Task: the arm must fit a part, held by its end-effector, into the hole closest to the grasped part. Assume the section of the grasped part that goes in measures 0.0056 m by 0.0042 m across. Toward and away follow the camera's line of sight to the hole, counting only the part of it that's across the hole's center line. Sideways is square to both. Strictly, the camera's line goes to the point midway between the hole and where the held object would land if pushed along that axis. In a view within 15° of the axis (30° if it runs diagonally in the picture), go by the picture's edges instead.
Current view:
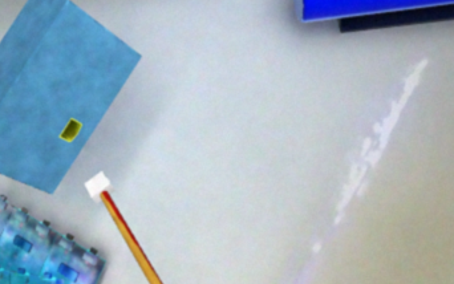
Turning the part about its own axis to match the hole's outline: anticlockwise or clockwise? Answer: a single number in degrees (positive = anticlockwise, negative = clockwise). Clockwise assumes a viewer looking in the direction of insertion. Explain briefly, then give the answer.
Across its leading end, its midline runs from [87, 187] to [104, 174]
Matched to the hole, that would run from [89, 188] to [102, 172]
So it's rolled about 19° clockwise
Answer: 19
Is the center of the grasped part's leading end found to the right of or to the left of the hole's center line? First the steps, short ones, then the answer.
Leading end at [95, 180], hole at [71, 130]
Gap along the axis ≈ 28.1 mm
Pushed straight in, it lands at [53, 135]
Its miss has a component of 16.0 px to the left
Scale that way ≈ 3.17 px/mm
Offset = 16.0 / 3.17 = 5.0 mm
Answer: Left
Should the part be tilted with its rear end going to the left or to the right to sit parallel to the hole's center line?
Right
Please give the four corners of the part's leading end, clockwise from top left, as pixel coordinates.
[83, 183], [101, 170], [107, 178], [90, 190]
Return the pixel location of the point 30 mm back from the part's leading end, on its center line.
[149, 275]
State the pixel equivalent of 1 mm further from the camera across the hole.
2.5
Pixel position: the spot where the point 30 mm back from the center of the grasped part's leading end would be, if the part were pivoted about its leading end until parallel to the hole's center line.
[168, 258]
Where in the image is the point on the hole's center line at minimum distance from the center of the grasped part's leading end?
[116, 174]
